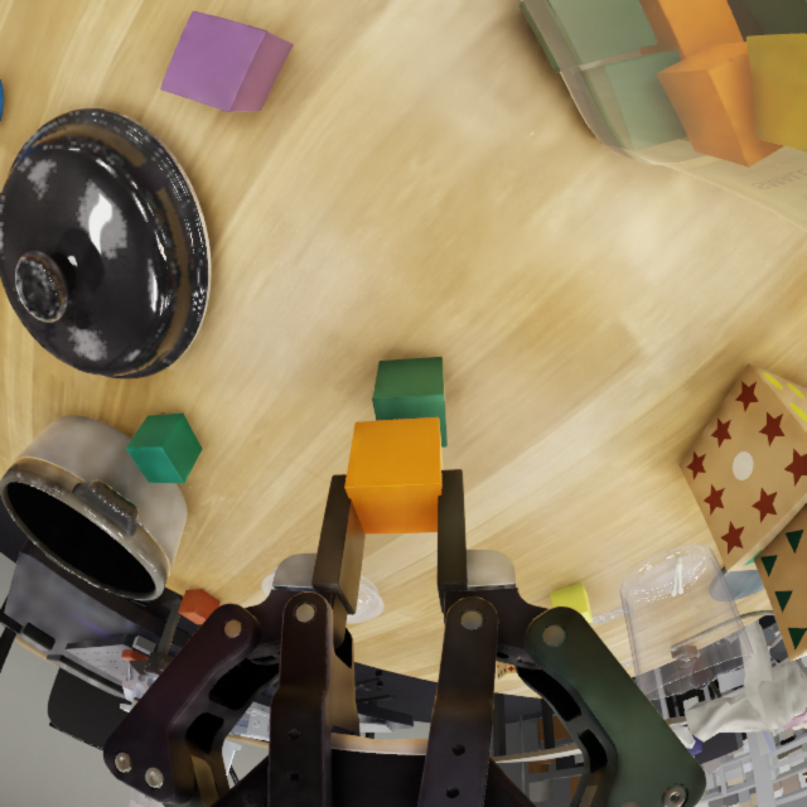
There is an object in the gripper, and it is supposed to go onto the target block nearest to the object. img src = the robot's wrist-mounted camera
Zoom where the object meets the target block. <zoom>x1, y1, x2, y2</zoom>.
<zoom>300, 310, 530, 540</zoom>
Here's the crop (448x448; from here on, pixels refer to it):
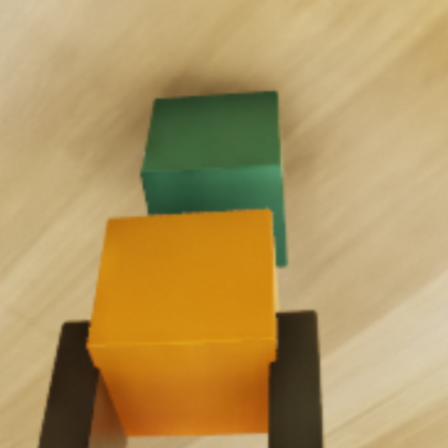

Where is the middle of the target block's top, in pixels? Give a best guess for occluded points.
[217, 223]

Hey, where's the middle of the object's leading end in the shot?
[197, 266]

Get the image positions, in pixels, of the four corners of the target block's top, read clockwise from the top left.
[138, 173], [282, 164], [288, 269], [159, 275]

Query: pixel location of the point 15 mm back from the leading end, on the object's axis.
[194, 338]

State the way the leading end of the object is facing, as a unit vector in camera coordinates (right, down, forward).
[0.04, -0.68, 0.73]

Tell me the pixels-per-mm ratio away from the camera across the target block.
4.0

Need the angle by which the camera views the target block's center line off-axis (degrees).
41

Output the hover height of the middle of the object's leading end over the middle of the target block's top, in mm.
16.4

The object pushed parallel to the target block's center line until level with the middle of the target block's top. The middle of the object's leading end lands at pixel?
[202, 204]

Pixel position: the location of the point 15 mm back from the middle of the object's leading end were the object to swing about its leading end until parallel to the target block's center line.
[192, 333]

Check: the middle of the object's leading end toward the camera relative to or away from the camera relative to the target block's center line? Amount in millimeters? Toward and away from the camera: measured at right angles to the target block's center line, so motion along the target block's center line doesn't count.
4.5 mm toward

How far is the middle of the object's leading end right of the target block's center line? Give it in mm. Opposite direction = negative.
-2.9

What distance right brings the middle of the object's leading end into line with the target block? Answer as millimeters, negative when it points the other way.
2.9

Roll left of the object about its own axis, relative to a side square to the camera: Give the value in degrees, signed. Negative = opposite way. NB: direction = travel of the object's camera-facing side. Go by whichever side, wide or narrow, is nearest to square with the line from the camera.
9

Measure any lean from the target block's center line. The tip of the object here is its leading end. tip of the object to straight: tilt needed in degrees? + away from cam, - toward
+5°

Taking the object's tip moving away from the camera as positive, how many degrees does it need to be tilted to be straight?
5°

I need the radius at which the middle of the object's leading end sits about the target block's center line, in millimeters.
5.3
